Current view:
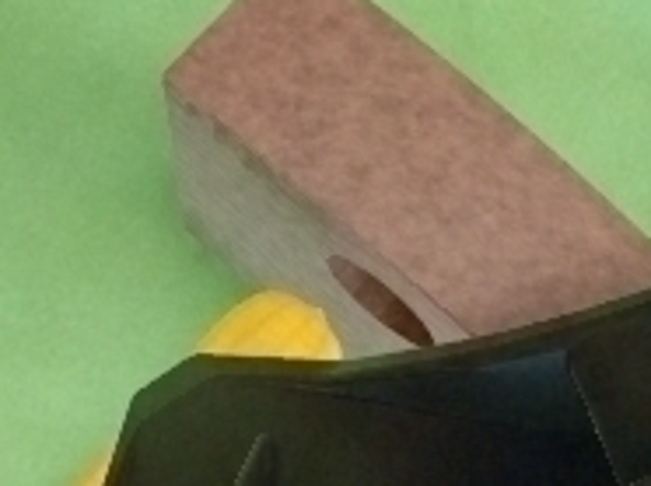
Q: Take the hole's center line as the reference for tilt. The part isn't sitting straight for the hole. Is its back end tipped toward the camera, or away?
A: Away
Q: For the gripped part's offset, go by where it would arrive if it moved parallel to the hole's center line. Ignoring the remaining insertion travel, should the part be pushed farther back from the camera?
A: Yes.
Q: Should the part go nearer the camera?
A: No
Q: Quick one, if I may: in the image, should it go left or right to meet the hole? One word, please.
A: right
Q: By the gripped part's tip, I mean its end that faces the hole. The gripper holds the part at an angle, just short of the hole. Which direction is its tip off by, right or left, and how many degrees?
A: Right, 3 degrees
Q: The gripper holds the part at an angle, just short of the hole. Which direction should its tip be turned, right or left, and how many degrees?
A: Left, 3 degrees
